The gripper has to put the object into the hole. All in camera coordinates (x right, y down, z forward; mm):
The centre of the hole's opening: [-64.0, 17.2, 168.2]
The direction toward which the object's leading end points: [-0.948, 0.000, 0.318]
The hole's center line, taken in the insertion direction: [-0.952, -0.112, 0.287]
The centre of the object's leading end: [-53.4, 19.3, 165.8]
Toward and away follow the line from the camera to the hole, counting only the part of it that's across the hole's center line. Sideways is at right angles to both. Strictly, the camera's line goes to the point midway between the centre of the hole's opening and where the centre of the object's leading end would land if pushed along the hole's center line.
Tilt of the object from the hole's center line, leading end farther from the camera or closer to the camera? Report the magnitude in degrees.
3.1 degrees farther
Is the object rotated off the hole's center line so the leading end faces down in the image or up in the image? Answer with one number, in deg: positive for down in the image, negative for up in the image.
+5.9
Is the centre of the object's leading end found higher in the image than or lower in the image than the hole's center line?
Lower
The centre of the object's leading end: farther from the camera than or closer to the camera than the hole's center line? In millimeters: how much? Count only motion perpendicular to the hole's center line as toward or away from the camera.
0.9 mm farther
